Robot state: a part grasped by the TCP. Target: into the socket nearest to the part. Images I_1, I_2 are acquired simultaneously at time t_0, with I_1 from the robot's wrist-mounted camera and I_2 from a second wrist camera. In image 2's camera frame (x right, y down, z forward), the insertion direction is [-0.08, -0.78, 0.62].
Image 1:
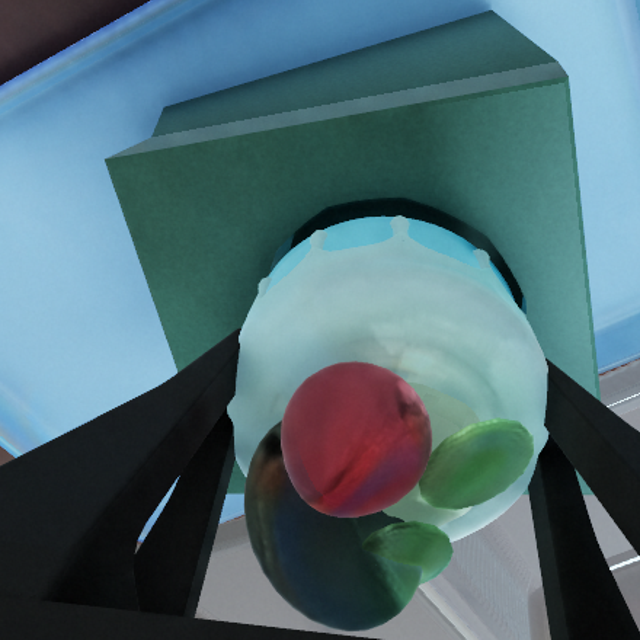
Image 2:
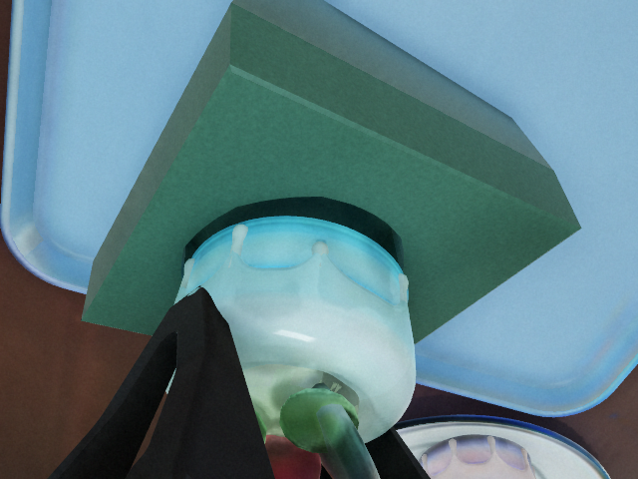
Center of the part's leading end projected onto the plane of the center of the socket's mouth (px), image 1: [389, 324]
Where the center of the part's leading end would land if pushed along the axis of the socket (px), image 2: [295, 272]
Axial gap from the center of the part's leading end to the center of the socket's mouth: 8.8 mm
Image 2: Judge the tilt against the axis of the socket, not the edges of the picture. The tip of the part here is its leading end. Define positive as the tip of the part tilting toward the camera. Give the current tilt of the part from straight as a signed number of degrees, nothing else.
-6
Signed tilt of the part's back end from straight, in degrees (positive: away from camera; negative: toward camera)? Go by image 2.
-6°
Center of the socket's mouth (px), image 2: [294, 273]
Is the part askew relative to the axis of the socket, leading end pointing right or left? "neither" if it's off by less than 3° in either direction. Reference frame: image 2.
Right
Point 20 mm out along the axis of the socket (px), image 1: [376, 366]
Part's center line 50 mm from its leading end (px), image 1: [387, 492]
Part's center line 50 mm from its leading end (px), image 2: [277, 460]
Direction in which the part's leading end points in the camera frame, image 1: [0.06, -0.33, 0.94]
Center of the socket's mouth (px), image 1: [389, 322]
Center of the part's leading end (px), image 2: [296, 296]
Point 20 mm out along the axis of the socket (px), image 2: [298, 329]
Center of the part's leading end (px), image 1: [384, 342]
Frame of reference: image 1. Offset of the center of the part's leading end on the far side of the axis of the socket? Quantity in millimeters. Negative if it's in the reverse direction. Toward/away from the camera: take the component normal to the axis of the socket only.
0.4
